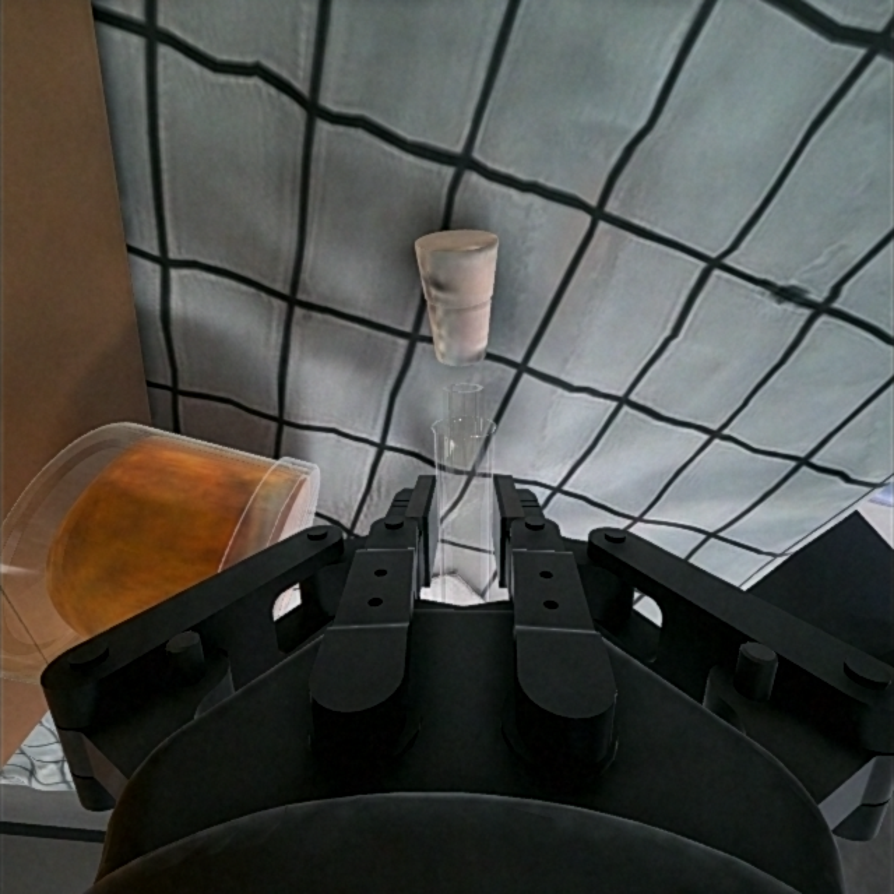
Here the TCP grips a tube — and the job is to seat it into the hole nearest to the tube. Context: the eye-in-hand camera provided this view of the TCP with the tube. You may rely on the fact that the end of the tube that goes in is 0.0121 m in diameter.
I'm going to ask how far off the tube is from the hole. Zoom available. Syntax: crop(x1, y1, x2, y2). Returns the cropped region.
crop(370, 270, 630, 530)
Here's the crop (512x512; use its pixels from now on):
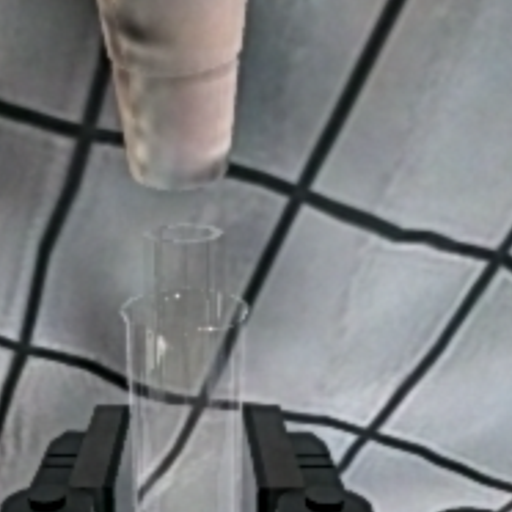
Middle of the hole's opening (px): (179, 168)
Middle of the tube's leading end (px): (183, 233)
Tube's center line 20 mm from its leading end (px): (185, 350)
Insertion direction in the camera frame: [-0.06, -0.79, -0.61]
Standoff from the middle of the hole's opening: 11.3 mm
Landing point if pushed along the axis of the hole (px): (180, 168)
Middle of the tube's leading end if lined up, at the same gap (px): (181, 233)
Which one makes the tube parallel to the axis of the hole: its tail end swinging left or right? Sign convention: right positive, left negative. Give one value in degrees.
+1
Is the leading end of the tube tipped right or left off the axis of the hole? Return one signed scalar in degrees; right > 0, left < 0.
+1
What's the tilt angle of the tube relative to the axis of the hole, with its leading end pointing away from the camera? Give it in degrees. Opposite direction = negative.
+17
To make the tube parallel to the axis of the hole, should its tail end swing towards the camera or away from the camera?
Away
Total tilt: 17 degrees
